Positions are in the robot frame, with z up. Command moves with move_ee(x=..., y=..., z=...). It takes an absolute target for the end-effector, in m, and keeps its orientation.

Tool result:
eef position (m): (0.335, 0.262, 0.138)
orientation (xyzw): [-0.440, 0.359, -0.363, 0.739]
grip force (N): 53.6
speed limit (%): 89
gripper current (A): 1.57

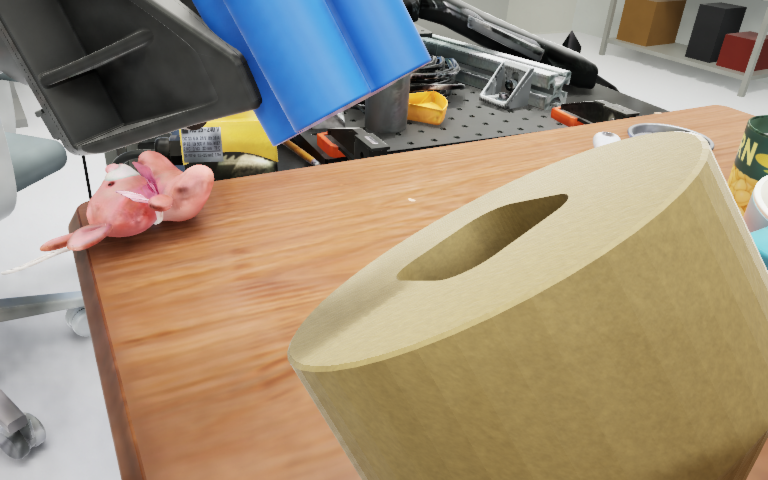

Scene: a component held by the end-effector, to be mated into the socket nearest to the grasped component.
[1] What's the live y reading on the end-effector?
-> 0.262 m
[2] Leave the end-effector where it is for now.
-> move_ee(x=0.335, y=0.262, z=0.138)
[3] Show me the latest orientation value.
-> [-0.440, 0.359, -0.363, 0.739]
